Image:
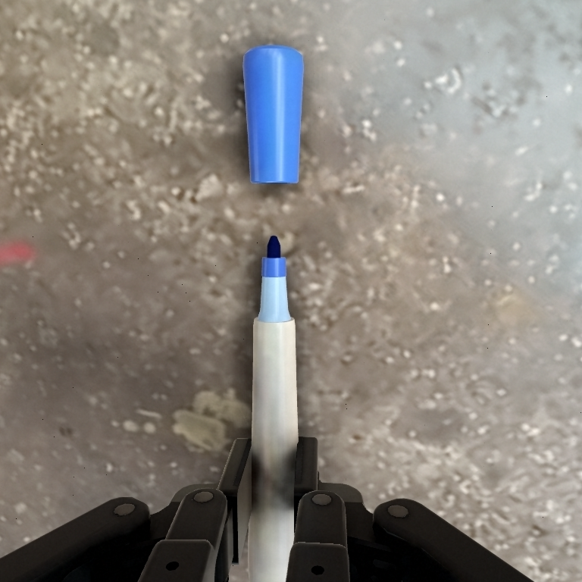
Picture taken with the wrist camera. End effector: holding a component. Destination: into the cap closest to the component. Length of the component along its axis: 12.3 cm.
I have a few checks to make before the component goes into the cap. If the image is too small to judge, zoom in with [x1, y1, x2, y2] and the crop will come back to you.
[150, 160, 360, 370]
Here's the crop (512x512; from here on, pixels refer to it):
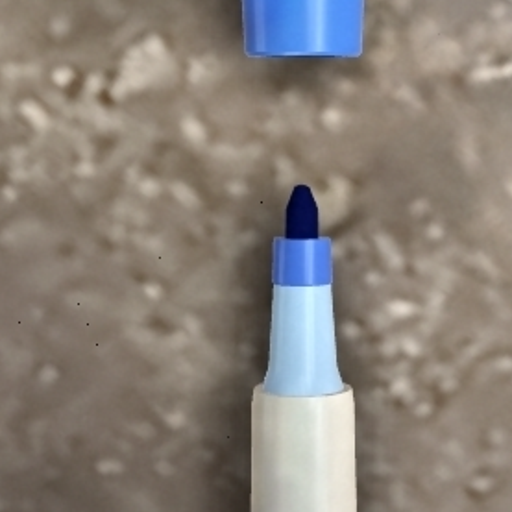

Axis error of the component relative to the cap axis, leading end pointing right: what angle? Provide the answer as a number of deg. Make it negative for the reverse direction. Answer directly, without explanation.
0

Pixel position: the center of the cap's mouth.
[303, 56]

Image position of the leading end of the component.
[301, 184]

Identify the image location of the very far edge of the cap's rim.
[303, 57]

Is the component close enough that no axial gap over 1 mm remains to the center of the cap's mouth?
no

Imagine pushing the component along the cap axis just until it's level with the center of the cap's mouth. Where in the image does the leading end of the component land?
[300, 56]

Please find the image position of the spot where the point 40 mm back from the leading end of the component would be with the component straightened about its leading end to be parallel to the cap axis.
[304, 470]

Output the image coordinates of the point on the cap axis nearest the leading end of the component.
[304, 185]

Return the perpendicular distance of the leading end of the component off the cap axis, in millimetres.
2 mm
